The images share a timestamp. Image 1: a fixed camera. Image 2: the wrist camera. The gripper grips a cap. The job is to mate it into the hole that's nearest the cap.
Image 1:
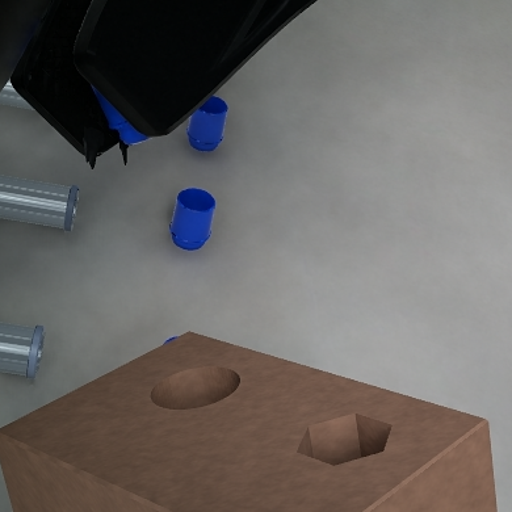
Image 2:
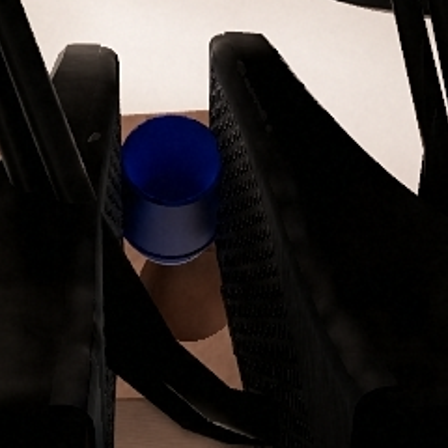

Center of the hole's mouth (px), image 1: (195, 387)
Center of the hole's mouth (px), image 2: (189, 286)
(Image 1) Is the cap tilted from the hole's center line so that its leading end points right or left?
Right
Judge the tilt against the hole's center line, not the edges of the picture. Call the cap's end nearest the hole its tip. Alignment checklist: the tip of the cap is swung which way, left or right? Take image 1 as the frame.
right
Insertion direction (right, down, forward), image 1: [0.12, 0.93, 0.35]
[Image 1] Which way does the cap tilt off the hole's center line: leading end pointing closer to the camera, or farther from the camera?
Closer
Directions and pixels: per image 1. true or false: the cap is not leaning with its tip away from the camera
true
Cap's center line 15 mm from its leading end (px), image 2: (172, 164)
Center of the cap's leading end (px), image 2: (170, 227)
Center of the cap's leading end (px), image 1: (150, 134)
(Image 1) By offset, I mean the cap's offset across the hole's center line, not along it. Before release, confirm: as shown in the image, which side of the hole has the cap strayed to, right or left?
Right
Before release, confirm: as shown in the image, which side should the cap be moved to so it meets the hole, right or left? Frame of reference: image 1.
Left
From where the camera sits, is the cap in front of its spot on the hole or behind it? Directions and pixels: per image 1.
behind
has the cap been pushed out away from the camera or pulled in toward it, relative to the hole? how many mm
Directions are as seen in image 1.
pushed out away from the camera, 8.4 mm
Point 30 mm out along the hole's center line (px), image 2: (152, 230)
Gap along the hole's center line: 48.8 mm
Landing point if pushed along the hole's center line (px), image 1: (196, 368)
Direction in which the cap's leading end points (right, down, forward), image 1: [0.38, 0.87, 0.32]
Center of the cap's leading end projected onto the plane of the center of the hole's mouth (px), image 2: (228, 321)
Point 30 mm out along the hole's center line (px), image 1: (167, 243)
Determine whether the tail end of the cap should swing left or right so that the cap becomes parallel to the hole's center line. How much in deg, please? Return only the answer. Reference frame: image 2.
Left, 12°
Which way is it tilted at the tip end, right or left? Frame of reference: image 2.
left
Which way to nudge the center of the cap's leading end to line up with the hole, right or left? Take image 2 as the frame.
Left
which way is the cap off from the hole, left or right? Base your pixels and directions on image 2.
right
